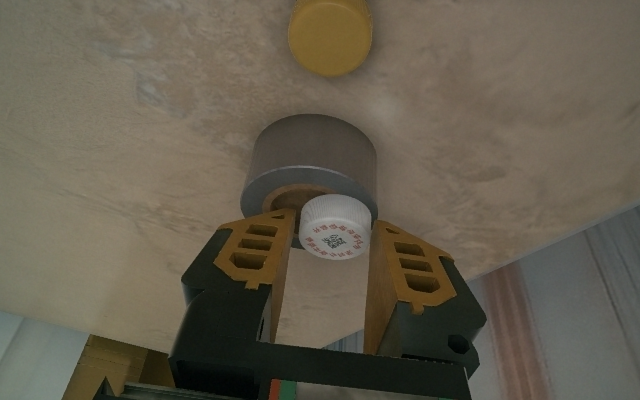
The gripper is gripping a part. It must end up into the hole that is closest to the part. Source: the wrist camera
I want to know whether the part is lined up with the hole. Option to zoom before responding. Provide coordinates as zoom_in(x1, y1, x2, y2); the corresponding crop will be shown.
zoom_in(220, 100, 440, 320)
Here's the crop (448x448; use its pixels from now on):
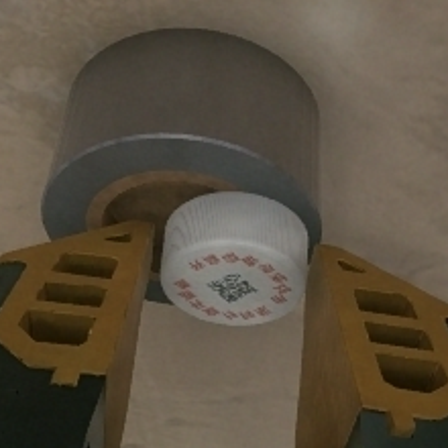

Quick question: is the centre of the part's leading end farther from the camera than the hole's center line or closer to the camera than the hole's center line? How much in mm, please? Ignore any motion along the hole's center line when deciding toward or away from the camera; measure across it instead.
closer, 0.7 mm

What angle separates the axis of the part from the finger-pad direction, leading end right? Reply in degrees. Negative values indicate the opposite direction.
-1
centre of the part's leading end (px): [236, 238]
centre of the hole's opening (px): [180, 232]
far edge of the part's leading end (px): [230, 279]
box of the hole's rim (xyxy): [101, 181, 259, 277]
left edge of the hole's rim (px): [101, 225]
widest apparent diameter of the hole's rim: 159 px
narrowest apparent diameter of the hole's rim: 95 px
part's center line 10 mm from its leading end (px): [233, 276]
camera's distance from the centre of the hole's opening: 18.0 cm

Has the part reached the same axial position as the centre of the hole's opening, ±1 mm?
yes
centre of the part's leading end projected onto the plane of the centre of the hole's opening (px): [236, 236]
